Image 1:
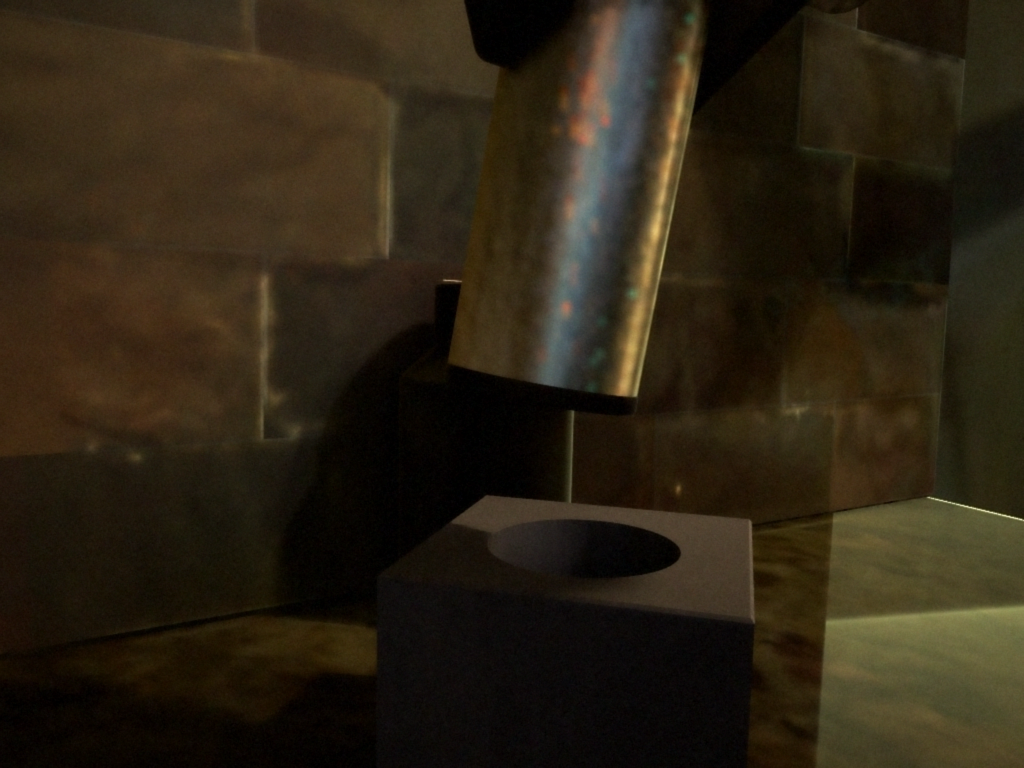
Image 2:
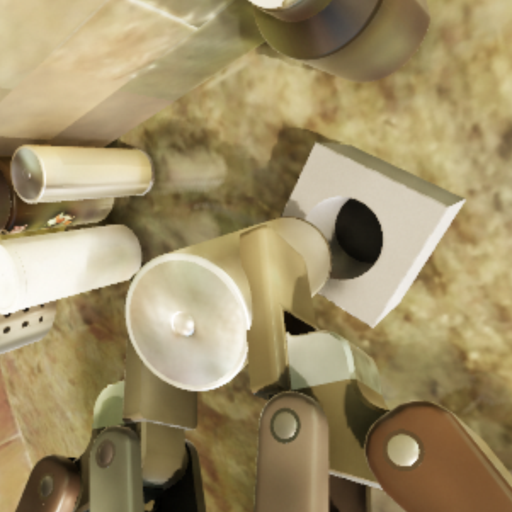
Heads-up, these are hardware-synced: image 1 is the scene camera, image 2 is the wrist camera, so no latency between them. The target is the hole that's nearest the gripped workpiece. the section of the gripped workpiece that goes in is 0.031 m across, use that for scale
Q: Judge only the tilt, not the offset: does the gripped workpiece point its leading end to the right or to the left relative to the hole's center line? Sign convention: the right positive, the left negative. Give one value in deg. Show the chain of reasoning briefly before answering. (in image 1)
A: Leading end at (539, 396)
50 mm back along its center line: (595, 81)
If it were straight, that would be at (547, 73)
The difference has a component of 48.4 px to the right
At about 6.48 px/mm, that's 48.4 / 6.48 = 7.5 mm
Its rear end leans asin(7.5 / 50) = 9° that way, so its leading end points to the left
So: -9

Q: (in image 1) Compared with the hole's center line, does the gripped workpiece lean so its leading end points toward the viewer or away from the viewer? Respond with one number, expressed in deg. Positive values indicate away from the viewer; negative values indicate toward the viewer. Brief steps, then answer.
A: If it were straight, the gripped workpiece would be seen about 83° from end-on
It's seen about 85° from end-on
Its rear end leans 85 - 83 = 2° away from the viewer, so its leading end points toward the viewer
So: -2

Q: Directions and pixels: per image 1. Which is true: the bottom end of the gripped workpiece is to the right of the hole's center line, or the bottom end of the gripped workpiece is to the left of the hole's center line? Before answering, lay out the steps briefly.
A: Leading end at (539, 396), hole at (583, 545)
Gap along the axis ≈ 26.1 mm
Pushed straight in, it lands at (534, 555)
Its miss has a component of 47.9 px to the left
Scale that way ≈ 6.0 px/mm
Offset = 47.9 / 6.0 = 8.0 mm
So: Left

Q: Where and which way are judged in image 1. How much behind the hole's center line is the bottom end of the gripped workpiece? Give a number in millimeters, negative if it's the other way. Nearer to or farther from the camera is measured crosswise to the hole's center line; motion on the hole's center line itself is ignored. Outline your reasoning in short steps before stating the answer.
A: Image 1: leading end at (539, 396), hole at (583, 545)
Image 2: leading end at (288, 259), hole at (339, 238)
Let g be the gap along the axis, d the offset away from image 1's camera, and s the offset to the right in image 1
s ≈ -8.0 mm
In image 1 it looks 23.0 mm out along the axis: 0.96 g + 0.29 d + 0.01 s = 23.0
In image 2 it looks 0.5 mm across the axis (down is positive): -0.79 d + 0.61 s = 0.5
Solving: g = 26.1 mm, d = -6.8 mm
So: -6.8

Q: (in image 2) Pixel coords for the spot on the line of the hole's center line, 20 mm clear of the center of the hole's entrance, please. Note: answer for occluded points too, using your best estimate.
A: (320, 246)

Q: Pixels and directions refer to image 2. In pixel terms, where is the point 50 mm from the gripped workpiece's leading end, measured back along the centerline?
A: (235, 291)

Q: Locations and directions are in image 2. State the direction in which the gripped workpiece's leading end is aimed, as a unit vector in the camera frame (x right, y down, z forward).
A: [0.44, -0.20, 0.88]

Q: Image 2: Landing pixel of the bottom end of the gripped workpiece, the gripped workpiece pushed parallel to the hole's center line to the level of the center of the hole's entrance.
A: (316, 248)

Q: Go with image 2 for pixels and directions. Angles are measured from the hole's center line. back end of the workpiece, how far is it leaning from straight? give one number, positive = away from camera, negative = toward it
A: -8°
